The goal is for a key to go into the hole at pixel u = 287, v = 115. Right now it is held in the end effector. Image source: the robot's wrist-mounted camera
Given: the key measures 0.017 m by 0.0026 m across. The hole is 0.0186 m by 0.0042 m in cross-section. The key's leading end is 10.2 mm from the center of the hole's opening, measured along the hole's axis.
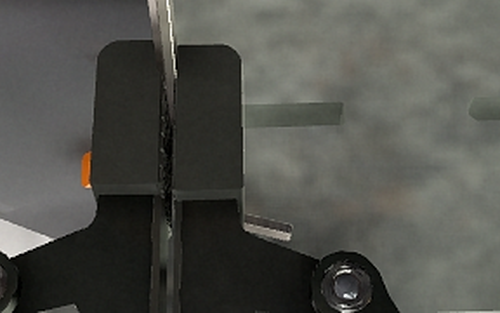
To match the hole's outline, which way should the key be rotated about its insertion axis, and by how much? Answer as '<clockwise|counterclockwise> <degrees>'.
counterclockwise 16
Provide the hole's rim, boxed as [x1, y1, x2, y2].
[231, 101, 345, 128]
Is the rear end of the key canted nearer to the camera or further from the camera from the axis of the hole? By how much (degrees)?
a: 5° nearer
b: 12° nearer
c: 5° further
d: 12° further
c
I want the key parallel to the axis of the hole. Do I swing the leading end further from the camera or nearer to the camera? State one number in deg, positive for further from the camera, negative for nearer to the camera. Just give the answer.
5
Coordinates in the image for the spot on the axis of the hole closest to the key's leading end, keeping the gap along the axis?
[289, 87]
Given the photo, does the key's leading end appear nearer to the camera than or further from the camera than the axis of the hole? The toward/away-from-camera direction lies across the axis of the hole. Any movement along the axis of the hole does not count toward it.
nearer
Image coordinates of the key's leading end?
[235, 223]
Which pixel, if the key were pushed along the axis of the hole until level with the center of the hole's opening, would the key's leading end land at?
[237, 244]
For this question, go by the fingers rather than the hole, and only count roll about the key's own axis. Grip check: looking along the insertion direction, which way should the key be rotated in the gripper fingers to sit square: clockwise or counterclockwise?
Counterclockwise
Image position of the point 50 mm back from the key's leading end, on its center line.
[231, 27]
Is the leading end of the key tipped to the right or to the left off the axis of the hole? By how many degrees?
0°
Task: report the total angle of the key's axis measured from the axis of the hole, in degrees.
5°
